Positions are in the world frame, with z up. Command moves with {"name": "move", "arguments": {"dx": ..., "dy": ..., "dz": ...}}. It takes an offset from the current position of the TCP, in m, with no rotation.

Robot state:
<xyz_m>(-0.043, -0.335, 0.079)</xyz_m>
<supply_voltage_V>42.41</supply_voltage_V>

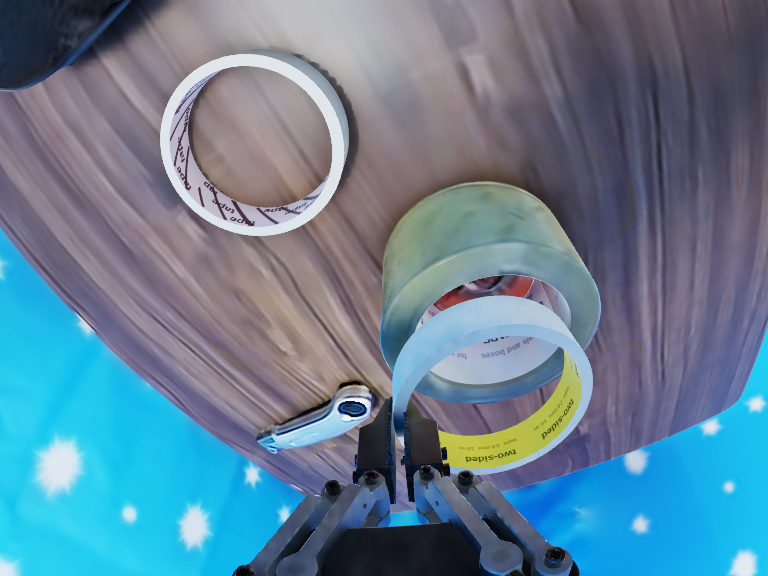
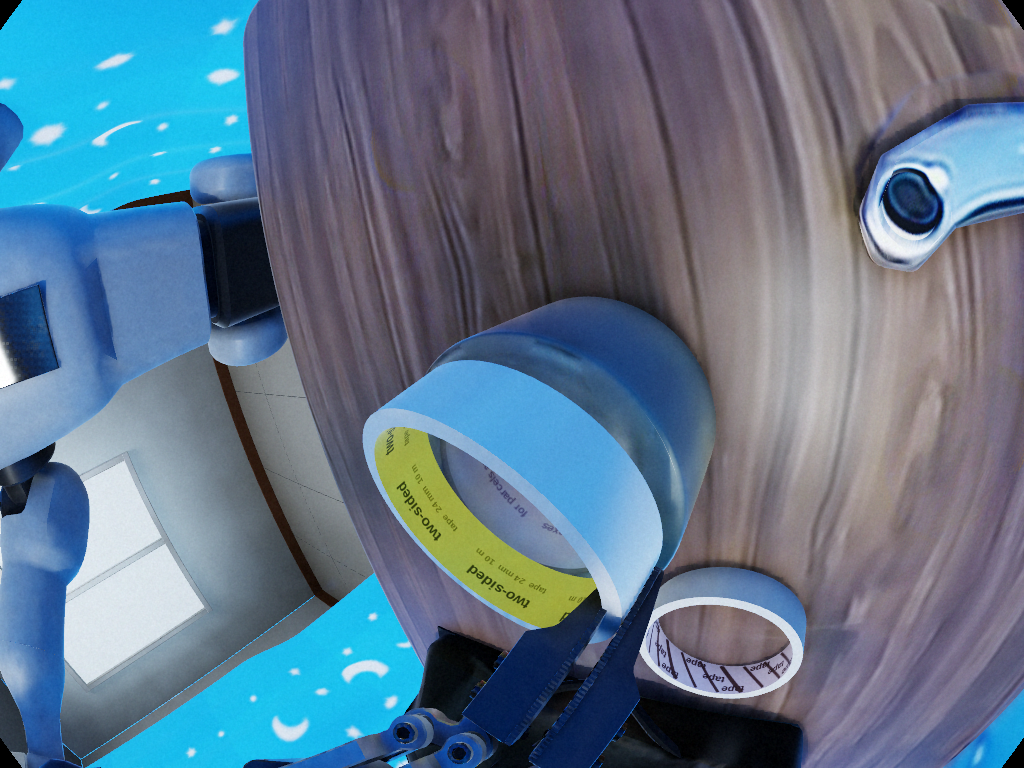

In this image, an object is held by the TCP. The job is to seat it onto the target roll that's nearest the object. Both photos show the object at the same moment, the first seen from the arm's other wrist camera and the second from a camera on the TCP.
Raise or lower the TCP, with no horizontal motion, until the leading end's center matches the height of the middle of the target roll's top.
{"name": "move", "arguments": {"dx": 0.000, "dy": 0.000, "dz": -0.014}}
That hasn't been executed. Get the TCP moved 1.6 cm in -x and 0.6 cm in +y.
{"name": "move", "arguments": {"dx": -0.016, "dy": 0.006, "dz": 0.000}}
